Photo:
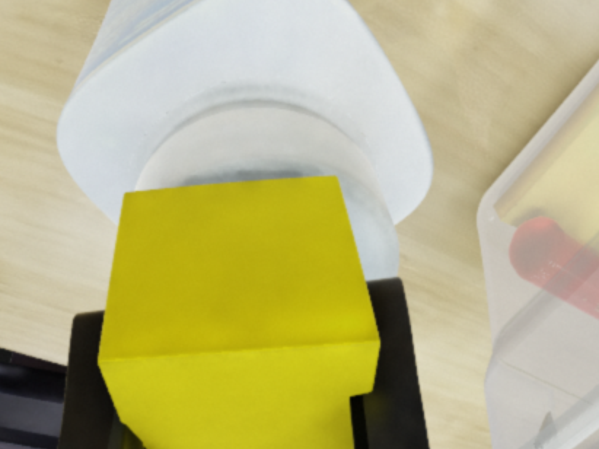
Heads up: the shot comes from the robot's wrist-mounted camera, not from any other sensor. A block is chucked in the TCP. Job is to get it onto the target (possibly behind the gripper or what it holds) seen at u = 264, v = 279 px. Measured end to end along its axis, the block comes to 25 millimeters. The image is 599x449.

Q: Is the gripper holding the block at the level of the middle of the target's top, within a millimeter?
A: No
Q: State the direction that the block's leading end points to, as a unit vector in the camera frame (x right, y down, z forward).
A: [-0.01, -0.76, 0.65]
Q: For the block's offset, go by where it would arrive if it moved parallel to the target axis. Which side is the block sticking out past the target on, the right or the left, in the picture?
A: left
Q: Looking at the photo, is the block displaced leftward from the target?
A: Yes
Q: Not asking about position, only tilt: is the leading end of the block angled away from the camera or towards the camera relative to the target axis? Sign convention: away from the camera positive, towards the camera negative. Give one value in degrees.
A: 0
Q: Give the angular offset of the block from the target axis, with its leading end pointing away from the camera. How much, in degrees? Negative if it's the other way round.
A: 0
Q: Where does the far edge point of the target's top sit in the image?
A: (268, 366)
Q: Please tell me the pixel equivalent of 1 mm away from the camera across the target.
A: 5.1
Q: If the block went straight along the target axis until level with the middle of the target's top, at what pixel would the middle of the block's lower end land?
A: (237, 240)
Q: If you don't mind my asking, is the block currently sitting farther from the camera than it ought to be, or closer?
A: closer
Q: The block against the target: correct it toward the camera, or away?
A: away
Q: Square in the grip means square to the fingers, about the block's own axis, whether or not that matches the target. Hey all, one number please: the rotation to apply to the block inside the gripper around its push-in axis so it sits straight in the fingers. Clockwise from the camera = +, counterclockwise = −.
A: -6°
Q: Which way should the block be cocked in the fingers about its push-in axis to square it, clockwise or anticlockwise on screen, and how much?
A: anticlockwise, 6°
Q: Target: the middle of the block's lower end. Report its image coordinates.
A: (238, 260)
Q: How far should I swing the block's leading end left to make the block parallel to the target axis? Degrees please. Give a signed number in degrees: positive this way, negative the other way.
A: 0
